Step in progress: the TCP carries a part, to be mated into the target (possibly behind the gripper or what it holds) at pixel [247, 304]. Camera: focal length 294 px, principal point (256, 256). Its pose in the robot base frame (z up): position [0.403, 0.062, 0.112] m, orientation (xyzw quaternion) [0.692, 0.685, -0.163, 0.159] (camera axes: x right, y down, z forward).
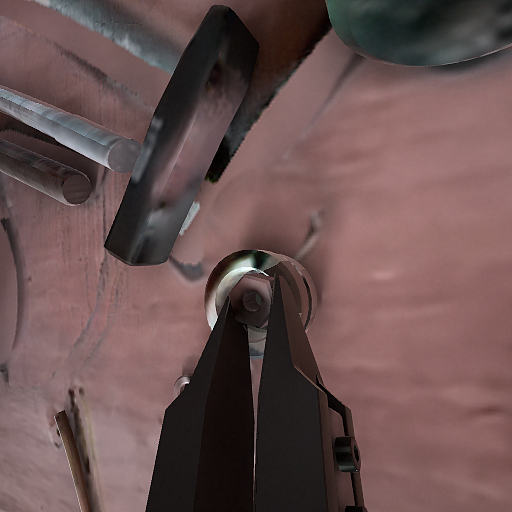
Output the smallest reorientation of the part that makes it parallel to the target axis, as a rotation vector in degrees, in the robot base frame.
[0, 1, 0]
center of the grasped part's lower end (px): (265, 297)
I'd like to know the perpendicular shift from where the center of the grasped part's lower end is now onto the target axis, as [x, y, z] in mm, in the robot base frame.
[3.6, -9.3, 0.0]
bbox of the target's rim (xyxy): [216, 267, 281, 341]
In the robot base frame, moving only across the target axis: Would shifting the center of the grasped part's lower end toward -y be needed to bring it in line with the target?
yes
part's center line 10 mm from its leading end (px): (250, 301)
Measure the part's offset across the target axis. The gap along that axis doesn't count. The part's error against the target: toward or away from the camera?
Toward
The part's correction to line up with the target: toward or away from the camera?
Away
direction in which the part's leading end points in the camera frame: [0.44, 0.02, 0.90]
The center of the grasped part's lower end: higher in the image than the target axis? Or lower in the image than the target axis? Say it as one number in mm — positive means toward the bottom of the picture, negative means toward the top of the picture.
-1
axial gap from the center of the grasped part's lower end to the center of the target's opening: 5 mm
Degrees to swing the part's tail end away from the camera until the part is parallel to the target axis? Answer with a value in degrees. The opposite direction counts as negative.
0
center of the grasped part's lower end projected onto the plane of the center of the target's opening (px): (272, 295)
